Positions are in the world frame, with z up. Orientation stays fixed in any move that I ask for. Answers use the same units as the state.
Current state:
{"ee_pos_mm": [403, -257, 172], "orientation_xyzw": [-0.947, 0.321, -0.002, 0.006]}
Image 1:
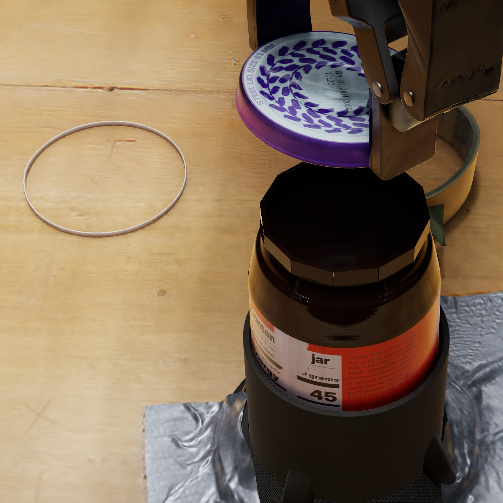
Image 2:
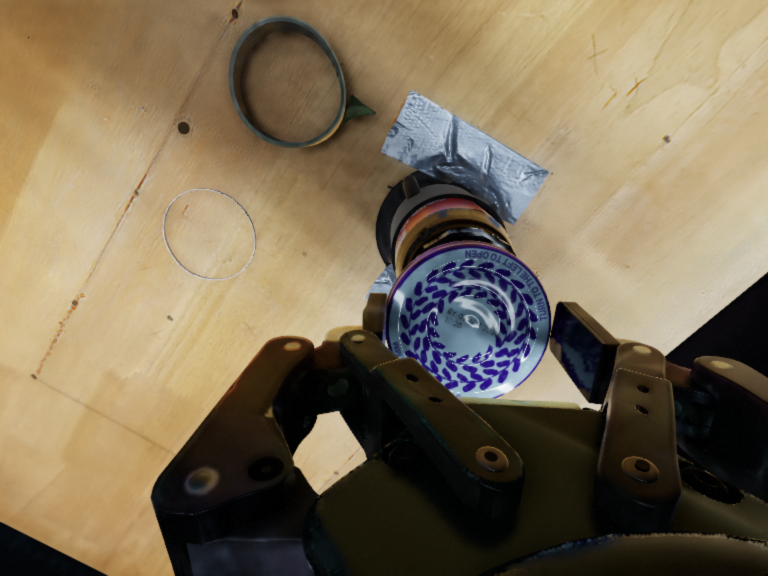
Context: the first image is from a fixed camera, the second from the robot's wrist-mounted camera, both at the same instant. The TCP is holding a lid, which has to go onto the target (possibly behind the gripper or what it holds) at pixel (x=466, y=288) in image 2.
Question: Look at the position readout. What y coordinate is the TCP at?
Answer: -257 mm
